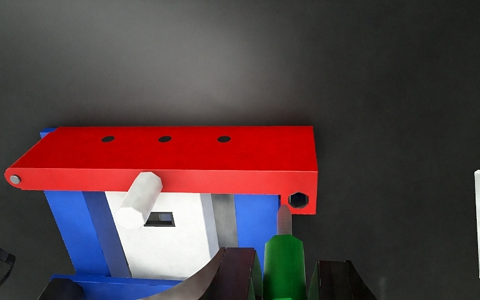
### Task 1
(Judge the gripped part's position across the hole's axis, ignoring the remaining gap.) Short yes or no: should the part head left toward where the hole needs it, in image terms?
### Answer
No
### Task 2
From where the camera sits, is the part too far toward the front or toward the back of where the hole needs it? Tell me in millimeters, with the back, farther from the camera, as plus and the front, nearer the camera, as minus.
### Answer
-2.9 mm
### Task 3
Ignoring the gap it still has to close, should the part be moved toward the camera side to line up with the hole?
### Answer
No
